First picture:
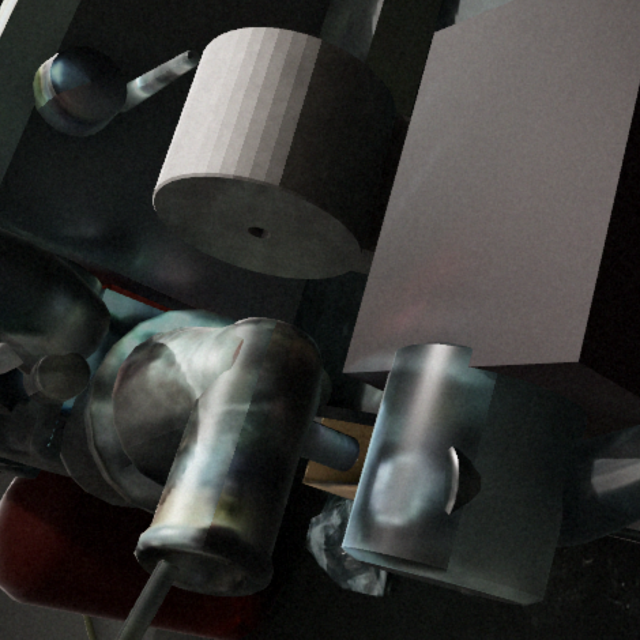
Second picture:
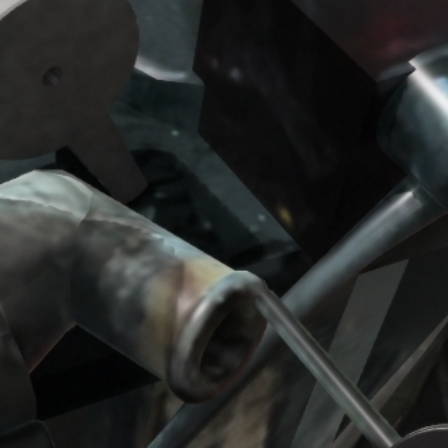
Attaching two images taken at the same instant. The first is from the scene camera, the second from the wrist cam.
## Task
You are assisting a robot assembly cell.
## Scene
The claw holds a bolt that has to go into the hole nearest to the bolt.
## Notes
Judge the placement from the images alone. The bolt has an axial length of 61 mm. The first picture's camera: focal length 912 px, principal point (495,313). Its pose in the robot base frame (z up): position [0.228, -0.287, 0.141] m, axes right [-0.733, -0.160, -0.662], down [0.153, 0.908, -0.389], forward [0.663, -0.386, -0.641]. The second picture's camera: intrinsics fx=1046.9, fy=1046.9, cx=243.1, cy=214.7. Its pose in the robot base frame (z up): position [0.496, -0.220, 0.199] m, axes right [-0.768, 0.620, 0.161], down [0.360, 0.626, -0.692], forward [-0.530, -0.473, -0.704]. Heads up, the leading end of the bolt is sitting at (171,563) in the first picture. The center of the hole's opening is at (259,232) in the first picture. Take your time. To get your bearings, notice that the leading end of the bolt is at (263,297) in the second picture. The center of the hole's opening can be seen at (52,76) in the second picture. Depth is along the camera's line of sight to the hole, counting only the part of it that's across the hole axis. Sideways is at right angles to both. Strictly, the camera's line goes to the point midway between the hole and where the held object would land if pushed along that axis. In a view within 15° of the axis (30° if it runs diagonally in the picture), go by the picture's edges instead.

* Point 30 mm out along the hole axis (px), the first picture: (221,358)
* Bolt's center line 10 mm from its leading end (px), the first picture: (142,613)
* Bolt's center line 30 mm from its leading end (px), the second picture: (355,405)
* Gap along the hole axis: 72 mm
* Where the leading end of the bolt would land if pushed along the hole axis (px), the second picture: (56,80)
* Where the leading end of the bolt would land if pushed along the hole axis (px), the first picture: (267,234)
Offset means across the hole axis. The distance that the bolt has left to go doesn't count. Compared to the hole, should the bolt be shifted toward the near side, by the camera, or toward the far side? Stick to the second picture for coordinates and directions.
Toward the near side, 2 mm.
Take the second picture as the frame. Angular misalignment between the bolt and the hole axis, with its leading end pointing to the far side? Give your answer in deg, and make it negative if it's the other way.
13.9
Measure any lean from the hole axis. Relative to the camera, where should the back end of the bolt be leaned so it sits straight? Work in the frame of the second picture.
Away from the camera
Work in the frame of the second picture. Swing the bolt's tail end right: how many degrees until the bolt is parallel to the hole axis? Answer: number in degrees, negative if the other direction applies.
2.2
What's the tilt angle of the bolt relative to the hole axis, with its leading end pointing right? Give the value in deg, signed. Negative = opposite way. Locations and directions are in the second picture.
2.2
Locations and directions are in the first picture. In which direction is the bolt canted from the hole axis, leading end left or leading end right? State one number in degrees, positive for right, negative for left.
13.6
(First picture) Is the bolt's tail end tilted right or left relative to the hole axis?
Left
